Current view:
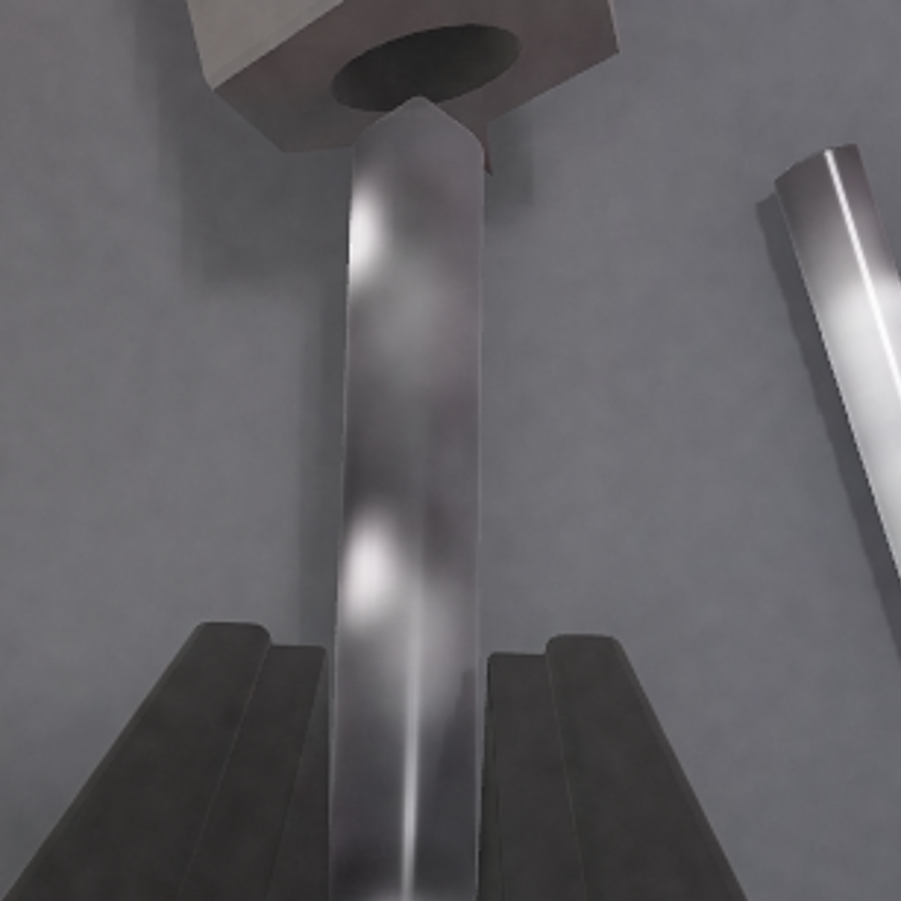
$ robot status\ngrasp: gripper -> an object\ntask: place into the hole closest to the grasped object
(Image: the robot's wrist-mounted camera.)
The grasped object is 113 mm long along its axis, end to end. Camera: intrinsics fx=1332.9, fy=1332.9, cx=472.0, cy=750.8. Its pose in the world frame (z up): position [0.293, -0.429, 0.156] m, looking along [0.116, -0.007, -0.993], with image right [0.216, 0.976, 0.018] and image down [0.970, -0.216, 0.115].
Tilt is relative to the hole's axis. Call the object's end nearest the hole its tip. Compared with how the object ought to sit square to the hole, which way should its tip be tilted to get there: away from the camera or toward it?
Toward it
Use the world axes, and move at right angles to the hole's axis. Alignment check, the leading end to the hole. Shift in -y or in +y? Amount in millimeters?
+y, 0.6 mm
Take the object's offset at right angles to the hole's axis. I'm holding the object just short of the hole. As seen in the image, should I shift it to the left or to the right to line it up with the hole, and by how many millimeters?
To the right, 0.8 mm
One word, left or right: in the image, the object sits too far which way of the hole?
left
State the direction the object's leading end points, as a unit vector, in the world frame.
[-0.95, 0.23, -0.23]
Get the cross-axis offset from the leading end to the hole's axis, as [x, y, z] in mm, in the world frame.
[0.0, 0.6, 3.0]
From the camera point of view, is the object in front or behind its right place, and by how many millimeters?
Behind, 3.0 mm
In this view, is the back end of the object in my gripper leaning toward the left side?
Yes
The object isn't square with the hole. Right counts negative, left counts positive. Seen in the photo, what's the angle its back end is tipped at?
12°
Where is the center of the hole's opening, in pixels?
x=425, y=70
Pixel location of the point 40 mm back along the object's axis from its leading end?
x=405, y=748
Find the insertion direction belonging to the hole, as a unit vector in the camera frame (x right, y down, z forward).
[-0.22, -0.97, -0.12]
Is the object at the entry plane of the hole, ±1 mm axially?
Yes
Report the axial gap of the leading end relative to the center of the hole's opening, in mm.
0.5 mm
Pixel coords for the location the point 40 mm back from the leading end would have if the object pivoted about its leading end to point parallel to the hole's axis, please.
x=555, y=734
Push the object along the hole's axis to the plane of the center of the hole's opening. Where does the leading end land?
x=417, y=91
